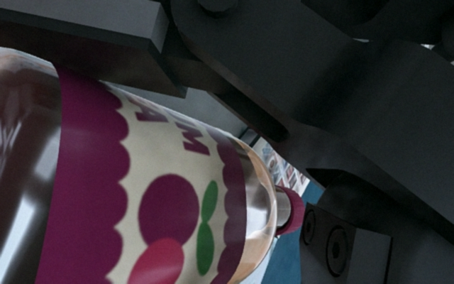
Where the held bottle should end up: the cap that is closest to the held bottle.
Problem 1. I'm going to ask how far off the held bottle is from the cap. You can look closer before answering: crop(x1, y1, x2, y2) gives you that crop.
crop(110, 70, 320, 280)
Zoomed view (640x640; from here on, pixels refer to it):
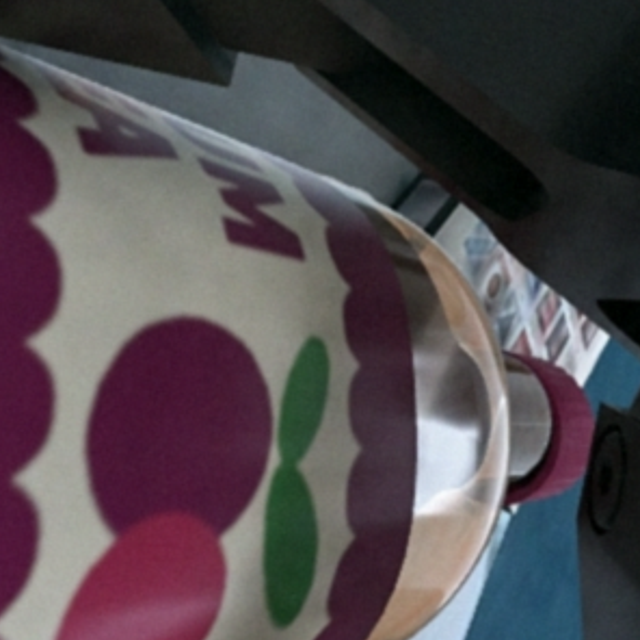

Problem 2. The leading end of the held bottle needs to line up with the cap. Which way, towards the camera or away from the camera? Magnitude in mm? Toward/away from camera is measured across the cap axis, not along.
2.3 mm away

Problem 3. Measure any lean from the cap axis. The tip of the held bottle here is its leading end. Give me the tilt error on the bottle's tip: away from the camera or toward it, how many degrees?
Away from the camera, 2°
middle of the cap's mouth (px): (490, 424)
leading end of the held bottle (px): (490, 416)
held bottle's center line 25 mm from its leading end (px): (426, 416)
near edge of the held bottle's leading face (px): (551, 414)
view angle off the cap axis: 28°
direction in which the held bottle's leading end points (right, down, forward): [0.59, 0.21, 0.78]
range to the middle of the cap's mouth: 15.6 cm
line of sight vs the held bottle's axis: 26°
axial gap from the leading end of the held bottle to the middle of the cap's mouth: 4.1 mm
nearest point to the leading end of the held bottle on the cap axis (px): (480, 425)
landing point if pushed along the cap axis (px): (499, 415)
